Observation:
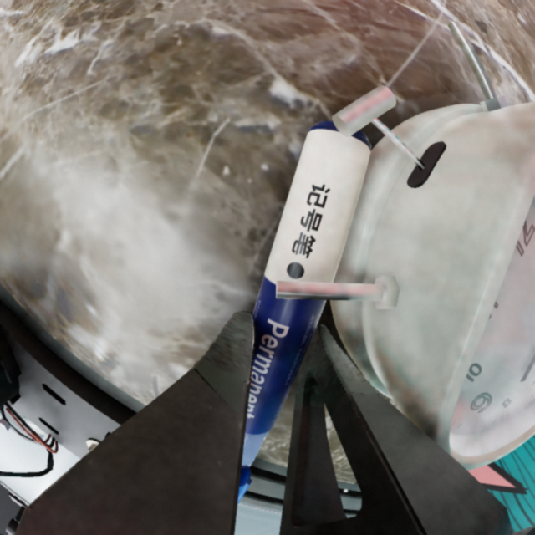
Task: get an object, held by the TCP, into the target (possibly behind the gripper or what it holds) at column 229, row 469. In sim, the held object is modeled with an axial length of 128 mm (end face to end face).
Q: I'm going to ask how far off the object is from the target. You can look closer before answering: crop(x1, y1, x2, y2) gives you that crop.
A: crop(130, 330, 310, 510)
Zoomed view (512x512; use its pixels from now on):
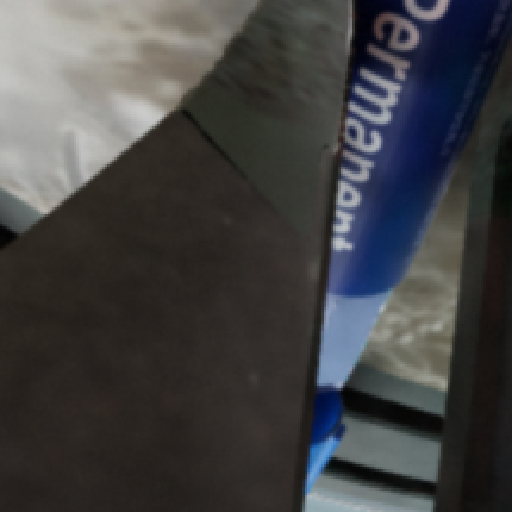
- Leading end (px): (300,349)
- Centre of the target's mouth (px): (282,397)
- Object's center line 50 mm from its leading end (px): (387,120)
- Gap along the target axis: 12.1 mm
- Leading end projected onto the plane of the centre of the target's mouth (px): (284,386)
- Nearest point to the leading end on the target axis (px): (298,361)
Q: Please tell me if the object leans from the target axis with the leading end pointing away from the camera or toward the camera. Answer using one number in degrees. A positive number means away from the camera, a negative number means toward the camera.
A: 1
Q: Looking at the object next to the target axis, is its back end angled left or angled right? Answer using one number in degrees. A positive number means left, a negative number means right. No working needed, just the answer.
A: 1
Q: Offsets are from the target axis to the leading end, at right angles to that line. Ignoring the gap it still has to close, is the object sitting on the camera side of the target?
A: No
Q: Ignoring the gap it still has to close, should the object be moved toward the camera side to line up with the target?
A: Yes
